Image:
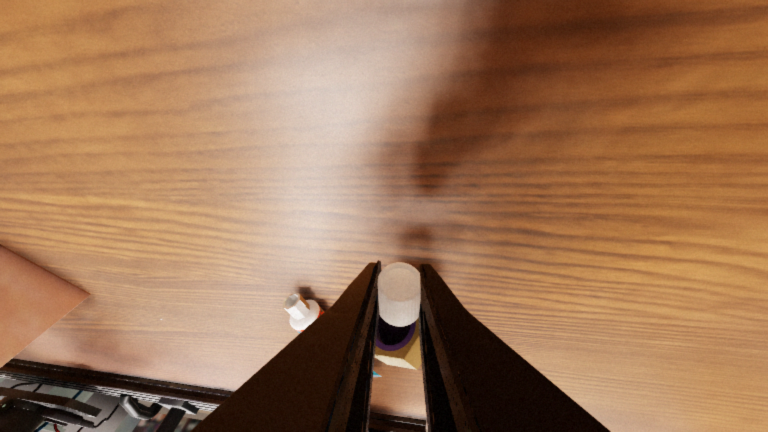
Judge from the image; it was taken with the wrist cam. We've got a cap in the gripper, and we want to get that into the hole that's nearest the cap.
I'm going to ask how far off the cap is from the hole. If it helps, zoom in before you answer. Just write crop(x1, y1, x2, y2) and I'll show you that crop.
crop(360, 240, 500, 380)
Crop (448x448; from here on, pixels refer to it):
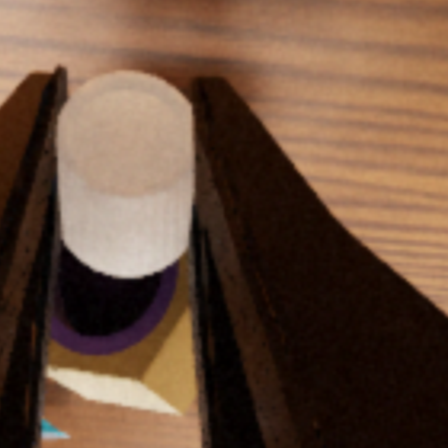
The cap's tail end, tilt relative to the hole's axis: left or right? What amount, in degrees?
Right, 16 deg
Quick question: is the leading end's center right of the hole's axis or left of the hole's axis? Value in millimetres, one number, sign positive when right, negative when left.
9
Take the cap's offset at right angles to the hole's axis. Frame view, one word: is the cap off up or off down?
up
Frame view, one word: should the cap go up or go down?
down
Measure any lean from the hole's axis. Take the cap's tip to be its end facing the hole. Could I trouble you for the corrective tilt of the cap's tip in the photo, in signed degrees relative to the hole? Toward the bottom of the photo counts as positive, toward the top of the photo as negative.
-5°
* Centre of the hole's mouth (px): (99, 265)
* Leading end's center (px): (125, 204)
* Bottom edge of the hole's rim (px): (101, 336)
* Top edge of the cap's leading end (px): (122, 139)
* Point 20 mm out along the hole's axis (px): (55, 218)
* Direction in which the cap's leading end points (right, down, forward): [0.03, 0.72, 0.69]
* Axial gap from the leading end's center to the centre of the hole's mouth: 20 mm
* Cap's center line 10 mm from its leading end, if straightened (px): (103, 173)
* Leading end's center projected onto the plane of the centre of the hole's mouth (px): (161, 254)
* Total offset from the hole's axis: 9 mm
